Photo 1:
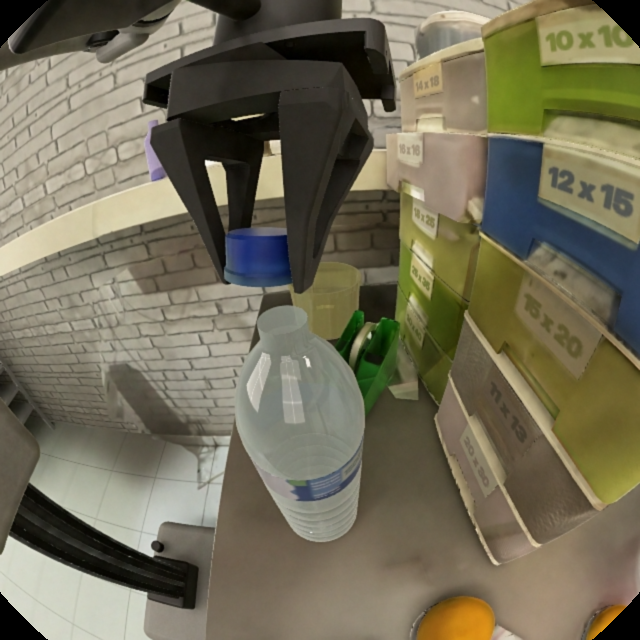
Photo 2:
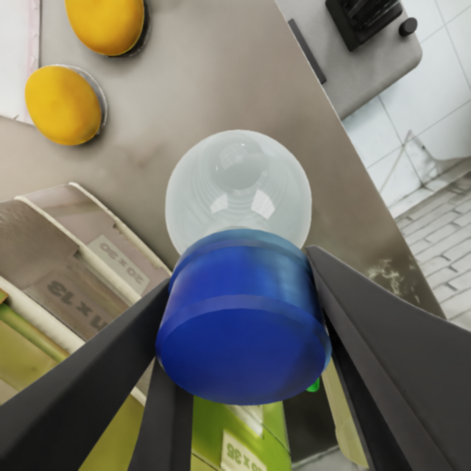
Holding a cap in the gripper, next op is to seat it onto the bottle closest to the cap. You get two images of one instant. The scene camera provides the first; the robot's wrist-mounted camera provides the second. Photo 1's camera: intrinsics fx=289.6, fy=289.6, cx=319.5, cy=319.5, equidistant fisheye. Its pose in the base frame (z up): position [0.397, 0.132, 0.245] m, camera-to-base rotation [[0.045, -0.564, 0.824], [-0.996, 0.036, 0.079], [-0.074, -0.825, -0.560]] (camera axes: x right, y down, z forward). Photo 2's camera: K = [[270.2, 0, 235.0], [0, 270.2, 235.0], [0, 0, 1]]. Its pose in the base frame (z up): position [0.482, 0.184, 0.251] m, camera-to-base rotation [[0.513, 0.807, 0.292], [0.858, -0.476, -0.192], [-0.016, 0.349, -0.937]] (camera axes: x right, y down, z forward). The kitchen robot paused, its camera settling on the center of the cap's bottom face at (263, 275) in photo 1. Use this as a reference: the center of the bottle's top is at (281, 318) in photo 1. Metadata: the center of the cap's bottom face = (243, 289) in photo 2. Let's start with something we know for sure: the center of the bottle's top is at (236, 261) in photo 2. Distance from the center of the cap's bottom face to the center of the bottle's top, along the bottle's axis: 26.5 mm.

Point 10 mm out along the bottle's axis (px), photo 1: (278, 301)
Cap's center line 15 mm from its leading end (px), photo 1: (263, 242)
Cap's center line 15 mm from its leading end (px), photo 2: (242, 341)
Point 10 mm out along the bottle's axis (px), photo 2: (236, 275)
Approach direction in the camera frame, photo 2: [0.02, -0.35, 0.94]
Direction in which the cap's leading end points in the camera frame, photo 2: [0.03, -0.54, 0.84]
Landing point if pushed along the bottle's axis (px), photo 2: (242, 247)
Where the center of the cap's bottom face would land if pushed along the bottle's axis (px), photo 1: (272, 323)
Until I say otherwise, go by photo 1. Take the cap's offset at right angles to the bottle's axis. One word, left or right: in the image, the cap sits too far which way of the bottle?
left
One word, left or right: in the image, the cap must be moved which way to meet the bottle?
right
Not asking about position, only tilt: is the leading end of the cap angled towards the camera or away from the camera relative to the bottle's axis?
Towards
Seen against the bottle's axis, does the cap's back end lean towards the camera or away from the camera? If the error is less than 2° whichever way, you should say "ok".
Away
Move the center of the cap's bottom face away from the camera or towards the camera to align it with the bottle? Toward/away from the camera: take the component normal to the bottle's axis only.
Away
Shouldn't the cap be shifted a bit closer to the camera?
No
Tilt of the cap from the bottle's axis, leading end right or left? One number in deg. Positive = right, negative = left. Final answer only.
-9
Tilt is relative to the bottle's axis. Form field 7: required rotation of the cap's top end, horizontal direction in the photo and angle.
Left, 9°
